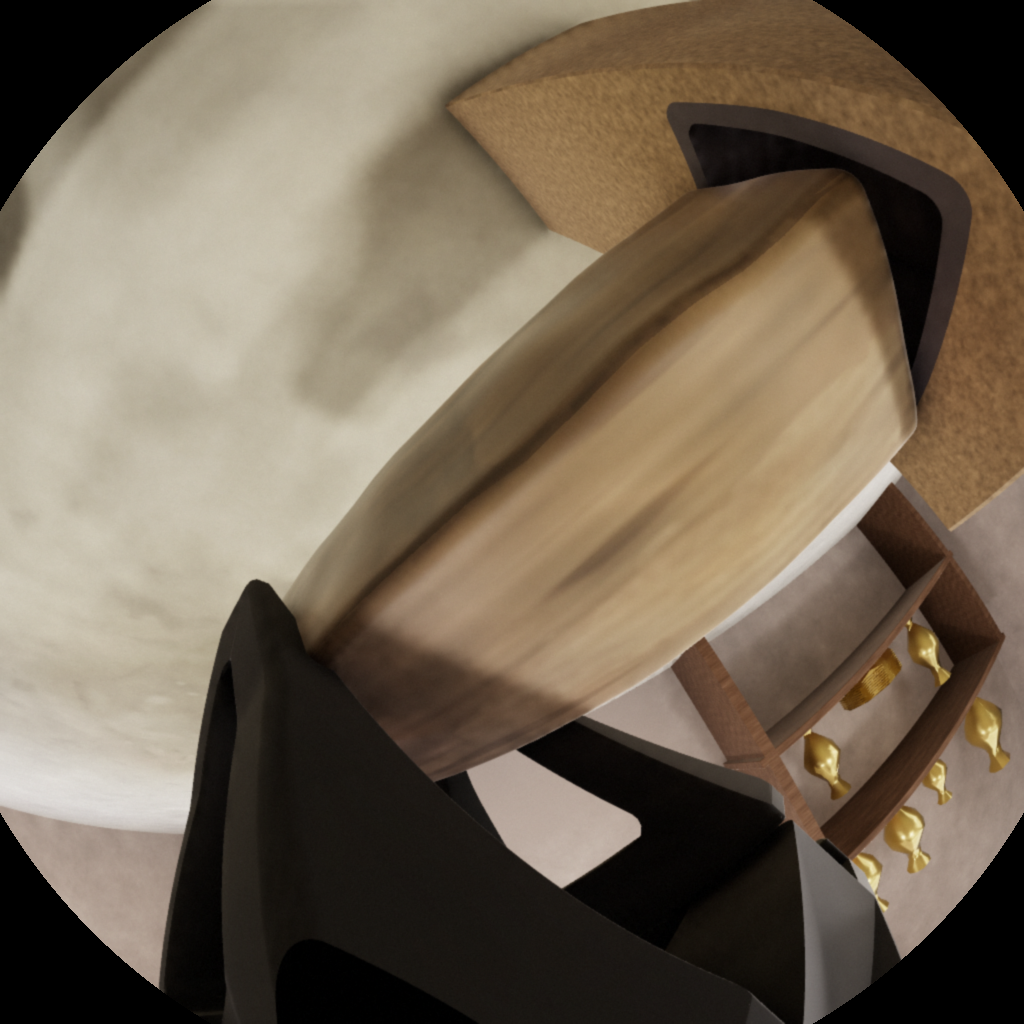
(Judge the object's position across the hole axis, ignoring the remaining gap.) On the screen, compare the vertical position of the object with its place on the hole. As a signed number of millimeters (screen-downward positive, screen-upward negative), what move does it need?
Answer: -2.2 mm
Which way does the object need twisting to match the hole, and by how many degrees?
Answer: Clockwise, 23°
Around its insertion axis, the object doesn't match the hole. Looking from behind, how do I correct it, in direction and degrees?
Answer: Clockwise by 23°
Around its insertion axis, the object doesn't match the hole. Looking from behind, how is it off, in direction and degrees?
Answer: Counter-clockwise by 23°
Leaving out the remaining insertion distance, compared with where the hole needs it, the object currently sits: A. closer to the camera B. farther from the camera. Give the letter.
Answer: B
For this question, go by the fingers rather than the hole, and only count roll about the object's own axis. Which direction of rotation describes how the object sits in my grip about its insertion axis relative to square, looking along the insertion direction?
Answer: Counterclockwise
